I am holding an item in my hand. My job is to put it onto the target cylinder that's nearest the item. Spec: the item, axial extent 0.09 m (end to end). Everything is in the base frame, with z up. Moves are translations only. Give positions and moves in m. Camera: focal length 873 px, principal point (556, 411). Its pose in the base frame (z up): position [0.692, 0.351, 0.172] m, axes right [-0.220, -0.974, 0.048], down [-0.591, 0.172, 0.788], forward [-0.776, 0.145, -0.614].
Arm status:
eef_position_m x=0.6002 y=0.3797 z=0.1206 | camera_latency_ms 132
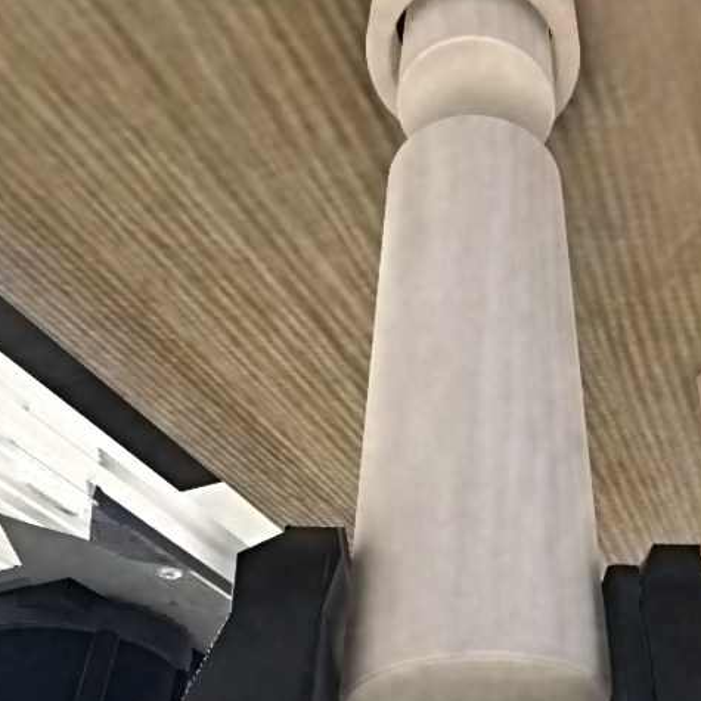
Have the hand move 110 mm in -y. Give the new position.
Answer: x=0.6002 y=0.2697 z=0.1206

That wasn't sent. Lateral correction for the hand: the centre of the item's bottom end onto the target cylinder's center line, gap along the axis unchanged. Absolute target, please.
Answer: x=0.6032 y=0.3788 z=0.1206
